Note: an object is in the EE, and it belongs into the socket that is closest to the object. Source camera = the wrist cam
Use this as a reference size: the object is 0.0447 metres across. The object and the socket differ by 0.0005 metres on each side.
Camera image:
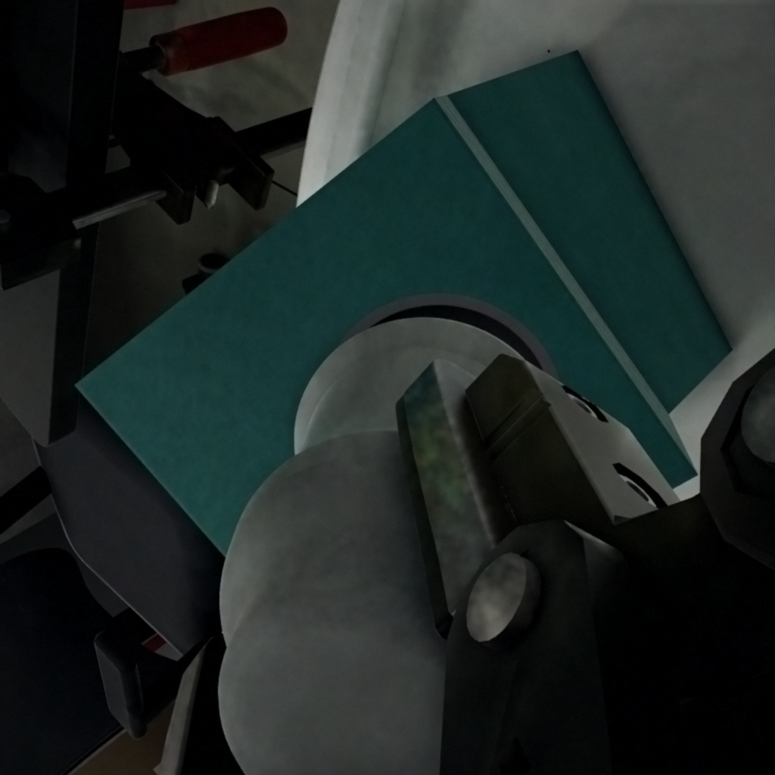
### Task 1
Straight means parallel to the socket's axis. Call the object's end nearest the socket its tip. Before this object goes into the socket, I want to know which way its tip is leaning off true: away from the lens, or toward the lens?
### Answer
Away from the lens

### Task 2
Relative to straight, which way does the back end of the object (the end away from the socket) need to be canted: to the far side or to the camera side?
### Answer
Far side

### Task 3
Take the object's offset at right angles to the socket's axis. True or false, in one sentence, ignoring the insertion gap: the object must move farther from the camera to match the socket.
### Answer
True, it must move farther from the camera.

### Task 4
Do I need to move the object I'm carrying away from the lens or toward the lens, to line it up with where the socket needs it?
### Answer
I need to move it away from the lens.
